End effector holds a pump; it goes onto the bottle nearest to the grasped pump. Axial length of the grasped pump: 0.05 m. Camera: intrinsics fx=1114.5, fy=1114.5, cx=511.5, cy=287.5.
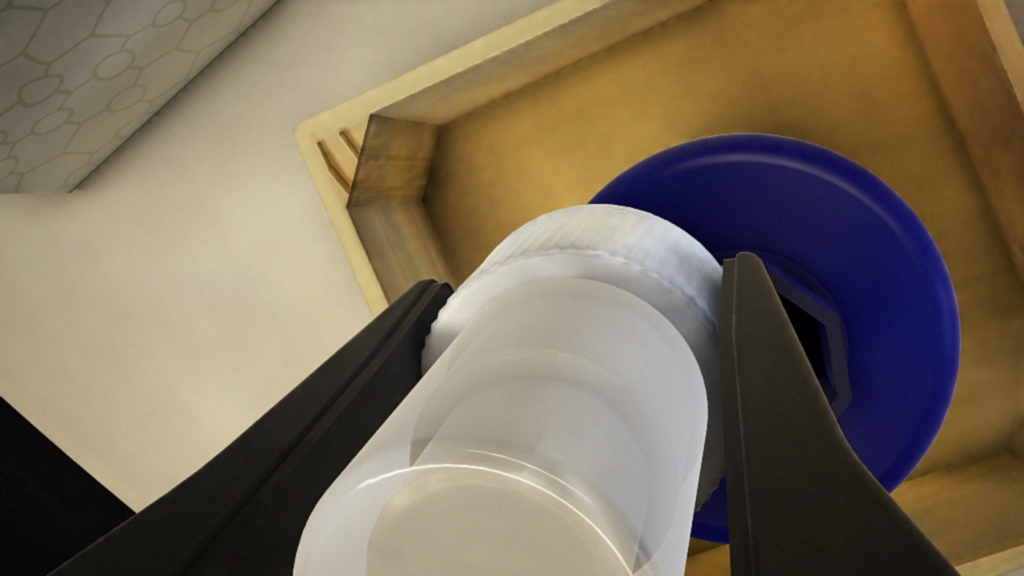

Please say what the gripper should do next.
Tilt the pump's back end 2° right and 9° up in the image, pivoting on its leading end. Move the pump 14 mm right and 4 mm down in the image. Then push it straight on.
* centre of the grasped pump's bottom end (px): (601, 344)
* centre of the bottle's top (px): (743, 374)
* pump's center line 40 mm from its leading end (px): (511, 539)
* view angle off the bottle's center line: 10°
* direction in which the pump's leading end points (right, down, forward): [0.22, -0.26, 0.94]
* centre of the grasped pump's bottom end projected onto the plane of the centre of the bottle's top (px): (610, 331)
